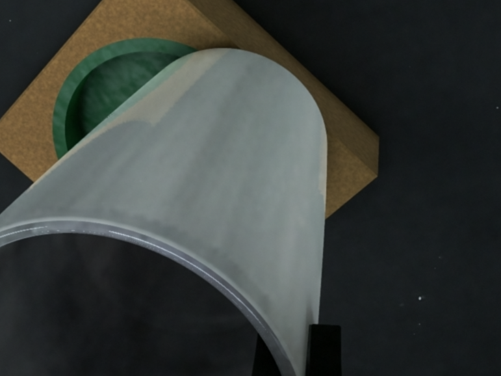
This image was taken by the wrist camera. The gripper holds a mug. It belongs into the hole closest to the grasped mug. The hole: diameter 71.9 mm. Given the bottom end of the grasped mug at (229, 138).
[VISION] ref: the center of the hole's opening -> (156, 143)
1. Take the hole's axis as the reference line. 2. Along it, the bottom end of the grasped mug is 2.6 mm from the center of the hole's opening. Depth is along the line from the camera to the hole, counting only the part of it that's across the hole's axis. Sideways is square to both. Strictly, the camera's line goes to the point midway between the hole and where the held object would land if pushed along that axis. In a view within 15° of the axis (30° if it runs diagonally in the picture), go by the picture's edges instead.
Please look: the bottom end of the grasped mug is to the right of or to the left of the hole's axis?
right
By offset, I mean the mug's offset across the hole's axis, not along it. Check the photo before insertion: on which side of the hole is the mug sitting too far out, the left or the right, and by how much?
The right, 22 mm
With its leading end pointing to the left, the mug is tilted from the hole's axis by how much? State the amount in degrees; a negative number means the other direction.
-1
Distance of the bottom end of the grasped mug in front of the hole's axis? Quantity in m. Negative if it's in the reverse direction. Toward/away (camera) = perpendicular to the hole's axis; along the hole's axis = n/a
0.018
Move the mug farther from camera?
Yes
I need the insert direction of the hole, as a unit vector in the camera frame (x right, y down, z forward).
[0.21, -0.33, 0.92]
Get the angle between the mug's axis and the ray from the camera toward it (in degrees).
28
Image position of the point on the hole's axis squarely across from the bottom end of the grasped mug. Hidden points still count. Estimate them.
(154, 146)
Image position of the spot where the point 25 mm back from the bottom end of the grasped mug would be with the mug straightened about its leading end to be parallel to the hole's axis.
(215, 171)
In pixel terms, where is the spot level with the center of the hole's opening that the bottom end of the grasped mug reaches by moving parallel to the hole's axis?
(231, 135)
